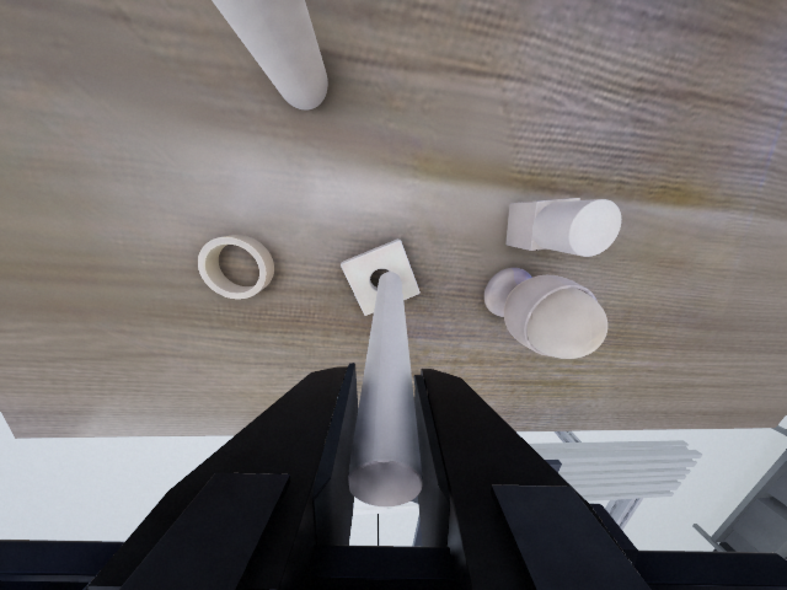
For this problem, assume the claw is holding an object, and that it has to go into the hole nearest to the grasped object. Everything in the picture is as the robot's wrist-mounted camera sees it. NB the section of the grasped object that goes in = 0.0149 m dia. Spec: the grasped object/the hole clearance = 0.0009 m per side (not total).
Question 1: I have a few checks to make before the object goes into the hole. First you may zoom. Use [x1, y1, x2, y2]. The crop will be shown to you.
[320, 220, 450, 350]
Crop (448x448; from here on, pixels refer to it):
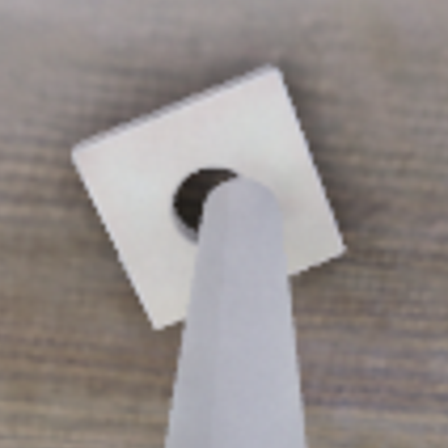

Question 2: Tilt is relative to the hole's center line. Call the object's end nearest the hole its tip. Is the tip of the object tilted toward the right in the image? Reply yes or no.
yes

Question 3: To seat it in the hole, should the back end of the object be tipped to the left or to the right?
right

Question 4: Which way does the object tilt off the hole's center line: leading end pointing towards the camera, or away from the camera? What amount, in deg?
2 degrees towards

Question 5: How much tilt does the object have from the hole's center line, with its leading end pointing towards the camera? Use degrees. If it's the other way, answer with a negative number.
+2
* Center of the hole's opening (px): (213,207)
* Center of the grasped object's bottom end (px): (242,215)
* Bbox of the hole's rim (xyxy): [173, 167, 254, 246]
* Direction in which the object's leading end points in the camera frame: [0.01, -0.39, 0.92]
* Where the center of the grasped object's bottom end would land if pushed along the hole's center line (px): (234,192)
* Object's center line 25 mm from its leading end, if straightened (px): (256,258)
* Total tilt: 8 degrees
